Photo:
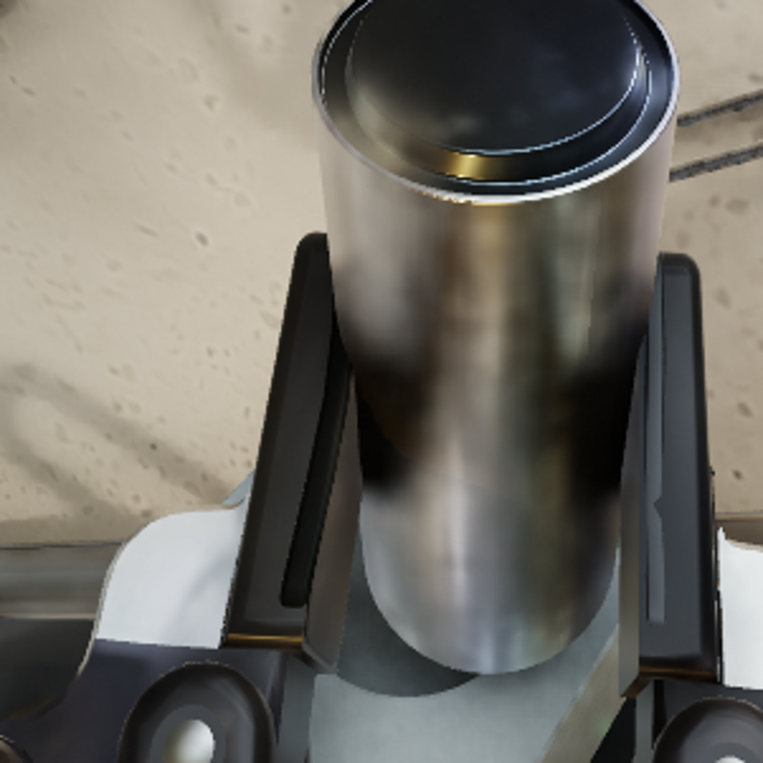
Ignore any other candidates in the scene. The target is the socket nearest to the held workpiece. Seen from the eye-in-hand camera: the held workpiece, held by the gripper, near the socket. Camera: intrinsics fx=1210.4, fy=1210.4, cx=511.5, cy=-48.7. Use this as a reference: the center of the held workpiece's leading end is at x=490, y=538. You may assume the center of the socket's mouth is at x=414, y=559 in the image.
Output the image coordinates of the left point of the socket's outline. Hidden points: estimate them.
x=286, y=566
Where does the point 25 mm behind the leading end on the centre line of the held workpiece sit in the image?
x=491, y=423
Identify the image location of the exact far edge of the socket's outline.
x=414, y=442
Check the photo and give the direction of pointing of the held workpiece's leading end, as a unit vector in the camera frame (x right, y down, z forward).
[-0.02, 0.80, 0.60]
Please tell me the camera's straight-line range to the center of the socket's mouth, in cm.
17.1 cm
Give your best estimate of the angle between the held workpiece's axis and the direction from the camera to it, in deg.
27°
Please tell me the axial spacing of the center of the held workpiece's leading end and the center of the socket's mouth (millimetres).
5.4 mm
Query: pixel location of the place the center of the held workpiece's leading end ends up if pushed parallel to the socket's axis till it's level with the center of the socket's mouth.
x=489, y=561
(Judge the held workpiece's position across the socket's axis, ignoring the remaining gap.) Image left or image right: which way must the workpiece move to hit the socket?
Image left
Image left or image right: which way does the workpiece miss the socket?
Image right
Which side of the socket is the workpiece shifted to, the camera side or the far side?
The camera side, 0.8 mm.
